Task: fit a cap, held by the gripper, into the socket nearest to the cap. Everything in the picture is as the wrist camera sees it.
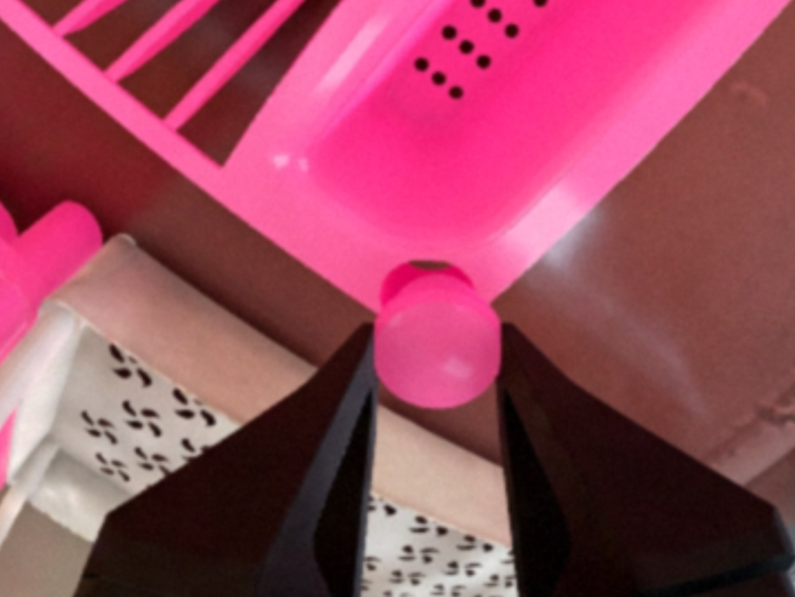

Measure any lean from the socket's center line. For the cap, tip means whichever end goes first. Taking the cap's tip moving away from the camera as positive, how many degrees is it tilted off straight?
10°
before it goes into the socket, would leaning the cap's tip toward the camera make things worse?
no
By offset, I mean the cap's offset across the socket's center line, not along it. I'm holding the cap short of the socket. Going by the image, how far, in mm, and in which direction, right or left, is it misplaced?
2 mm, right
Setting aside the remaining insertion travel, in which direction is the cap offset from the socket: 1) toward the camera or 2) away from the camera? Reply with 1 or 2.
2
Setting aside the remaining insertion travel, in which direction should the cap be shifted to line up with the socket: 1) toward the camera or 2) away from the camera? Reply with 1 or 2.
1
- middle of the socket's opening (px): (427, 298)
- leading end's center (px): (437, 315)
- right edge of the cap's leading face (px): (481, 316)
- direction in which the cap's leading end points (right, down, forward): [-0.01, -0.25, 0.97]
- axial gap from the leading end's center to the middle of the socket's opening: 0.003 m
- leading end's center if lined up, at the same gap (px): (427, 306)
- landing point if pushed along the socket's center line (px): (437, 307)
